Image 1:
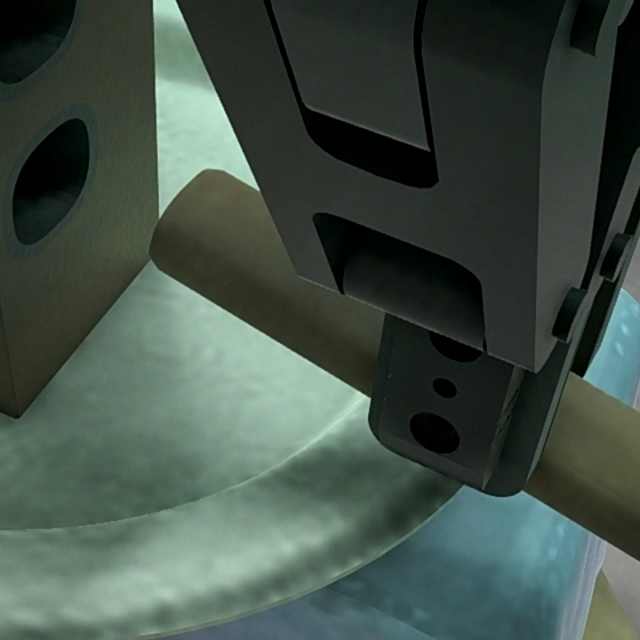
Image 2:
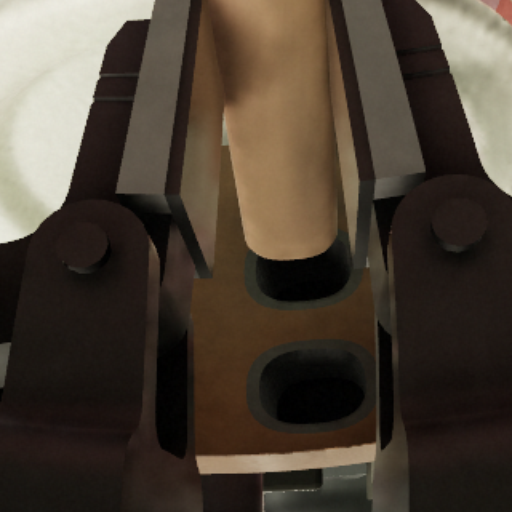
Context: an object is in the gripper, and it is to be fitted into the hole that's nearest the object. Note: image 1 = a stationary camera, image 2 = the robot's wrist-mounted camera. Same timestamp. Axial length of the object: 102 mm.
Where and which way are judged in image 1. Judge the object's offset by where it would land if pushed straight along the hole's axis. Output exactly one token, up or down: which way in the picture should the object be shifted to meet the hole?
down
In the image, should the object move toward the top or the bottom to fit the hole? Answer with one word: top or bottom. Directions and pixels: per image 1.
bottom
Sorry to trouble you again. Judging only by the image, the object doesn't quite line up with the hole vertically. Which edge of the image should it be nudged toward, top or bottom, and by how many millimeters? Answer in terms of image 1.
Bottom, 2 mm
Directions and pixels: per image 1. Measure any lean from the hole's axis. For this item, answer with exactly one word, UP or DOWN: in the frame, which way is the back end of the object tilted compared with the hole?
DOWN
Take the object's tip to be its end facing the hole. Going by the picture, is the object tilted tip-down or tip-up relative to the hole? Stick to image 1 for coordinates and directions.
tip-up
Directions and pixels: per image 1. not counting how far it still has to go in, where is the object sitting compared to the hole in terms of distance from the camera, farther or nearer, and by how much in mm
nearer, 1 mm
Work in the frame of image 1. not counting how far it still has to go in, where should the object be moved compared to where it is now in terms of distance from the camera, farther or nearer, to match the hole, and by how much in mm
farther, 1 mm
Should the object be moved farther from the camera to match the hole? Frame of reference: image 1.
Yes
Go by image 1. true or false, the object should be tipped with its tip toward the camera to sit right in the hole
false
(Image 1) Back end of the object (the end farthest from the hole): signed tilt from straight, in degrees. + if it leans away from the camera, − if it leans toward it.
5°
